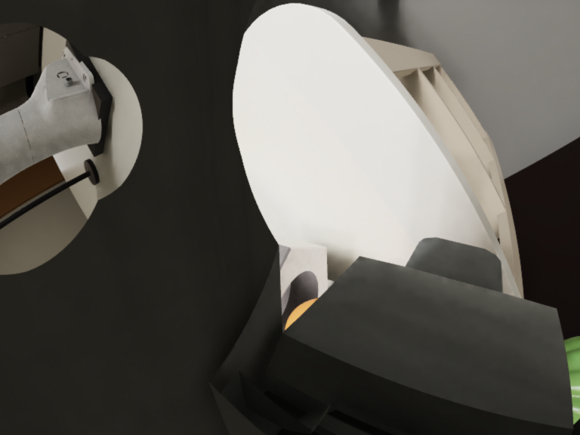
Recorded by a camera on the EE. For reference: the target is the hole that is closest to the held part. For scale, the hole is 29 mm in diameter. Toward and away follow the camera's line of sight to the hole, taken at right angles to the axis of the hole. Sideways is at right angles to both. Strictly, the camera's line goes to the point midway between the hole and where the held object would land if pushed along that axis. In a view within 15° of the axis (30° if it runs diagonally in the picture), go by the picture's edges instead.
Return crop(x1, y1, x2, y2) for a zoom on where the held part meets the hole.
crop(130, 200, 320, 390)
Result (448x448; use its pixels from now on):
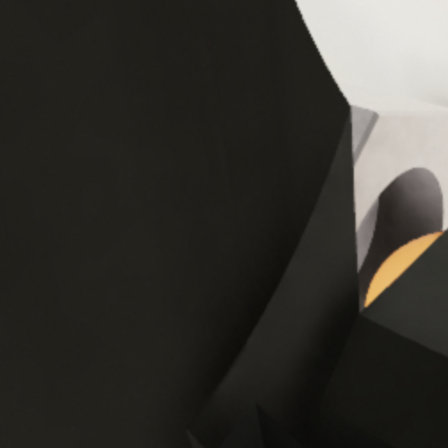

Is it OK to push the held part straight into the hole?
No. Shift the held part 3.5 mm toward the top of the picture and 12.8 mm away from the viewer. Then push it straight in.

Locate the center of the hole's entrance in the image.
(394, 265)

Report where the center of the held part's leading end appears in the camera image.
(377, 286)

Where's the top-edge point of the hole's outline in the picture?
(431, 171)

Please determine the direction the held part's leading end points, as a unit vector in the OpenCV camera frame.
[-0.85, -0.17, 0.51]

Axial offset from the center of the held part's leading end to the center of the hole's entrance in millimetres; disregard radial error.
4.7 mm
